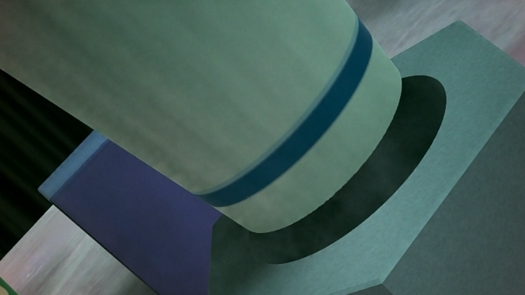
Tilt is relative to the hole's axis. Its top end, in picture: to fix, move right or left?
right

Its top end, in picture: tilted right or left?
left

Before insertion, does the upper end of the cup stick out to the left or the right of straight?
left

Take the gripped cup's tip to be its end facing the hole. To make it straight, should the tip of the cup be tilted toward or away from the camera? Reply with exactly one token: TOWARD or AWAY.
TOWARD

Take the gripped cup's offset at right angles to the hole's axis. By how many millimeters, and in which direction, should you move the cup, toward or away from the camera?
3.4 mm toward the camera

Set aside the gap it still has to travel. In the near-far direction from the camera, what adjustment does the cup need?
Move it nearer the camera.

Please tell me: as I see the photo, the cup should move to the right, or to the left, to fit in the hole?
To the right
